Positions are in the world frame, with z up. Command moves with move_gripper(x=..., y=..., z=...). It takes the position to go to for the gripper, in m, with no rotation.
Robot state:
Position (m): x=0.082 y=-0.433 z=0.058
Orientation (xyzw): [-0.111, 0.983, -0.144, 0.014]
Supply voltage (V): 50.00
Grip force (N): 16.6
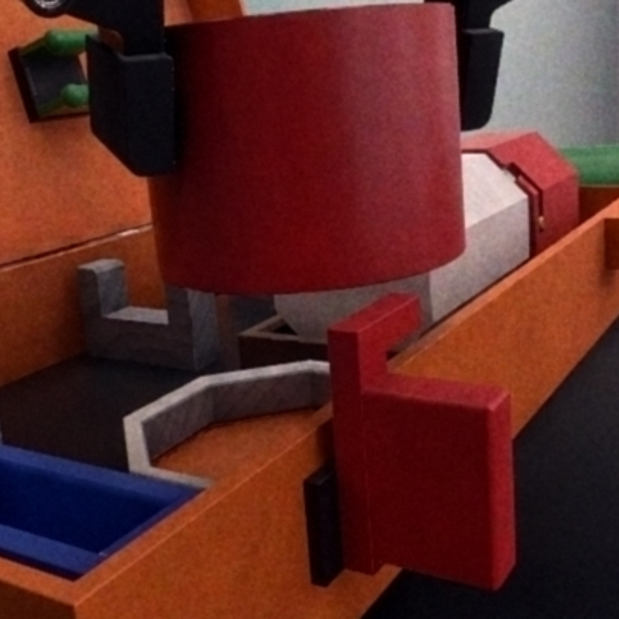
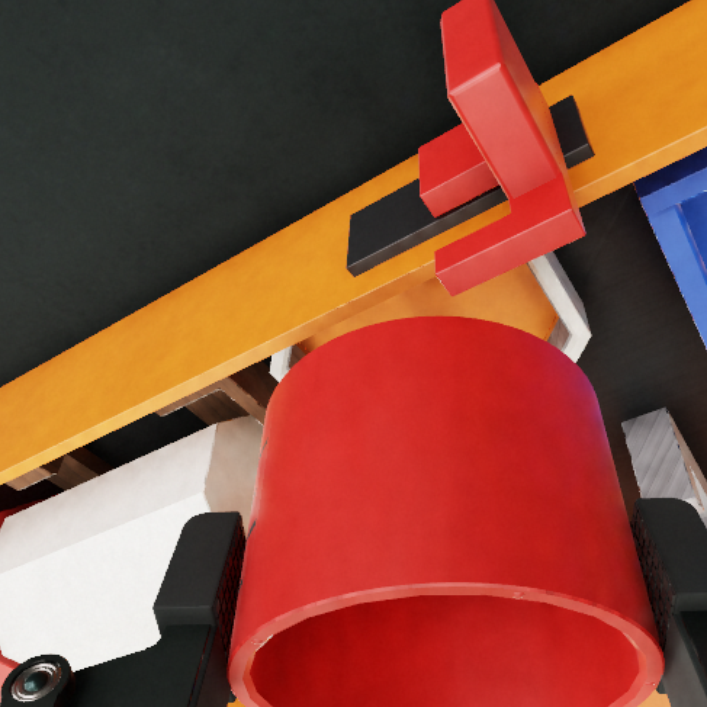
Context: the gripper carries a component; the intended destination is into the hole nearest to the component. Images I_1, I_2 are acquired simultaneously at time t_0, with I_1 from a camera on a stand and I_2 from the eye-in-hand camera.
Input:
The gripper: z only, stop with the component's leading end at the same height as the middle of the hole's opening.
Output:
move_gripper(x=0.082, y=-0.433, z=0.021)
